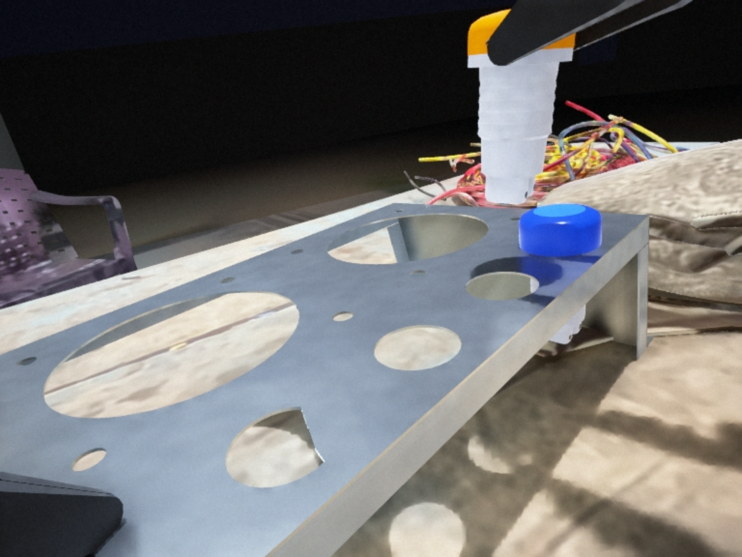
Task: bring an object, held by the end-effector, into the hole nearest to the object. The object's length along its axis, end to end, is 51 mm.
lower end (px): [509, 199]
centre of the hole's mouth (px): [501, 285]
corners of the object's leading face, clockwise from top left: [484, 203], [498, 193], [534, 195], [522, 207]
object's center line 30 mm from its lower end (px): [516, 94]
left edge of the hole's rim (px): [464, 286]
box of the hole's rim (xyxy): [465, 271, 539, 300]
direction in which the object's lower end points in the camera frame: [0.06, 0.91, 0.41]

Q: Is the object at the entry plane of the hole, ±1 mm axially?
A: no
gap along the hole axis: 23.0 mm
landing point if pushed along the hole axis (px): [512, 269]
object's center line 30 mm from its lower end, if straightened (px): [504, 95]
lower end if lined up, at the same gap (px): [497, 211]

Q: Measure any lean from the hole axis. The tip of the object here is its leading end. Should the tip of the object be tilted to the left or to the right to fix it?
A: The tip should be tilted to the right.

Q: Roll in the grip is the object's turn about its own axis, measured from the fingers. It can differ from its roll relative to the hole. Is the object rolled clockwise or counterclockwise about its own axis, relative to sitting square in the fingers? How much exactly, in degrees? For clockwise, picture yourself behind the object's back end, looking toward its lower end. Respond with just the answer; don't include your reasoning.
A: counterclockwise, 8°

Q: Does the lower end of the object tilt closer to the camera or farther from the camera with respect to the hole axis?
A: farther

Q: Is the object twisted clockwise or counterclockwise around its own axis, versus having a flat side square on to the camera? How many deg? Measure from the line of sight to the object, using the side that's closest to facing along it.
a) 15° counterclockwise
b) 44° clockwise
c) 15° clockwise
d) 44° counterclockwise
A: c

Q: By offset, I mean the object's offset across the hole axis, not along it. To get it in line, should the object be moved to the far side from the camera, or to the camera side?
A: To the camera side, 12.4 mm.
